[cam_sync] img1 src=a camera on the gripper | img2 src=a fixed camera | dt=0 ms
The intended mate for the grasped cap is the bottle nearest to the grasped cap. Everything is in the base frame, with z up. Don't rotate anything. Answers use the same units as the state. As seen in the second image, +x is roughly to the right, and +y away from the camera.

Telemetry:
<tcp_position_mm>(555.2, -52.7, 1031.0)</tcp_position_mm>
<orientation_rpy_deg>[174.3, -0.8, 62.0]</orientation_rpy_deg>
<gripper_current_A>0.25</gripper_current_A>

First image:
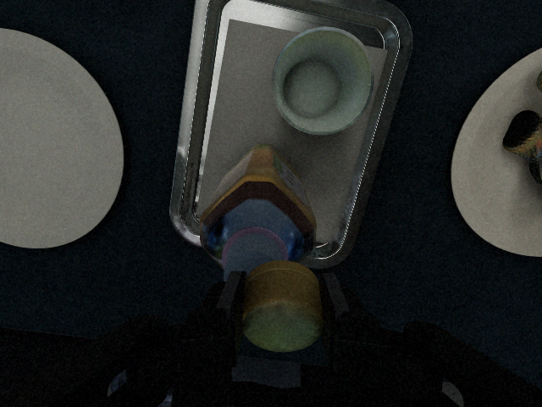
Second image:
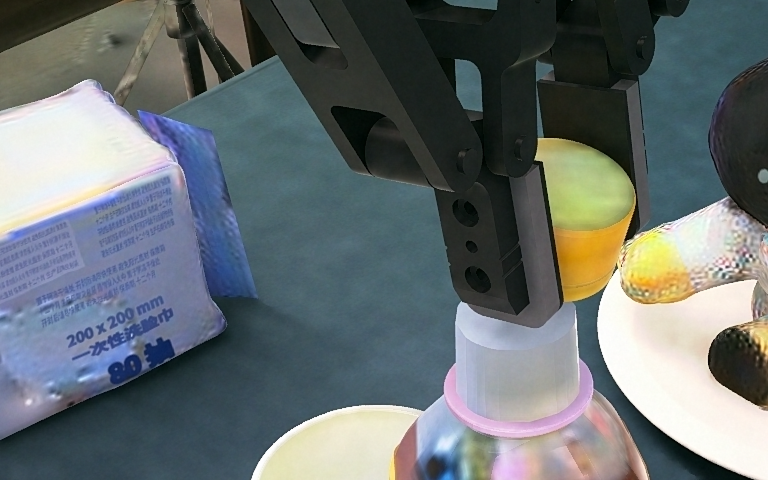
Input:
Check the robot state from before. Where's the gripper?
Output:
(555.2, -52.7, 1031.0)
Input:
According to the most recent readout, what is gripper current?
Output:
0.25 A
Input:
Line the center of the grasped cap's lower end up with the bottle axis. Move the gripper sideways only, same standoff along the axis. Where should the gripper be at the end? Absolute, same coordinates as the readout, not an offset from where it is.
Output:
(549.5, -64.3, 1031.0)
